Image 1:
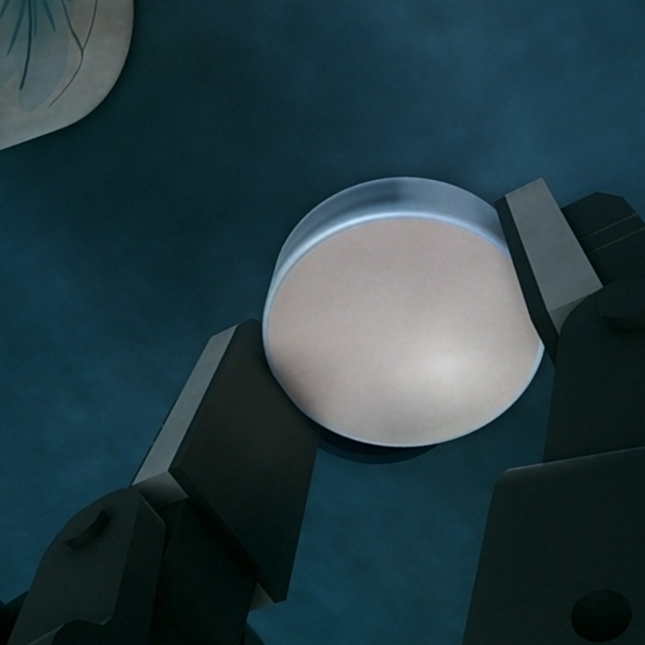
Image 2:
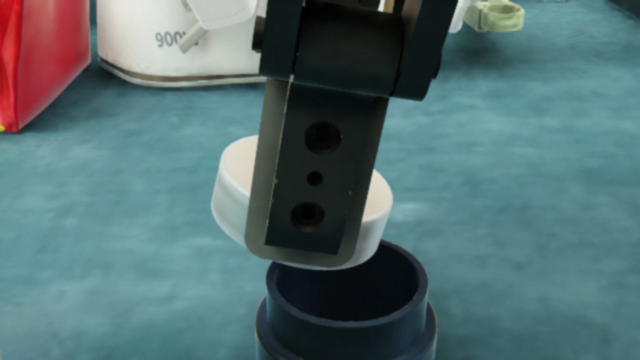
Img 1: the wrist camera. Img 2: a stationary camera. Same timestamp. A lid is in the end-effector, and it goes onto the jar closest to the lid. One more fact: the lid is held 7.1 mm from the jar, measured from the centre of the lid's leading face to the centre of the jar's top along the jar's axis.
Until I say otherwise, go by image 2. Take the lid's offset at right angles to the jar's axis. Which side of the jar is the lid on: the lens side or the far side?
the far side
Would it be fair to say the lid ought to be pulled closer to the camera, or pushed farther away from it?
pulled
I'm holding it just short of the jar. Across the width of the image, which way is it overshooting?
To the left.
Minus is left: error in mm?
-12 mm
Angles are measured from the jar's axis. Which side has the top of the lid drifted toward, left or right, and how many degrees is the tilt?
Right, 14°
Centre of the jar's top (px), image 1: (368, 374)
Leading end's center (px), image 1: (400, 299)
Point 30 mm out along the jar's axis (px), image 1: (337, 462)
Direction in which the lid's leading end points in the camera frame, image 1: [0.07, -0.53, 0.84]
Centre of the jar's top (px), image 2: (346, 275)
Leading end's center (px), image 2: (296, 218)
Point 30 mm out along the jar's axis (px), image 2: (349, 154)
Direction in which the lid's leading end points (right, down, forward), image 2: [-0.25, 0.86, 0.44]
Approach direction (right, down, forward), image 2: [0.00, 0.89, 0.46]
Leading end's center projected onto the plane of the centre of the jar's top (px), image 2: (296, 244)
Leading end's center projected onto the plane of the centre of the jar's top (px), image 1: (404, 286)
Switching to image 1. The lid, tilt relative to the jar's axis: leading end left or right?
Left
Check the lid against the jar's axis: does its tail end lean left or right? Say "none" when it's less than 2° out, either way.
Right
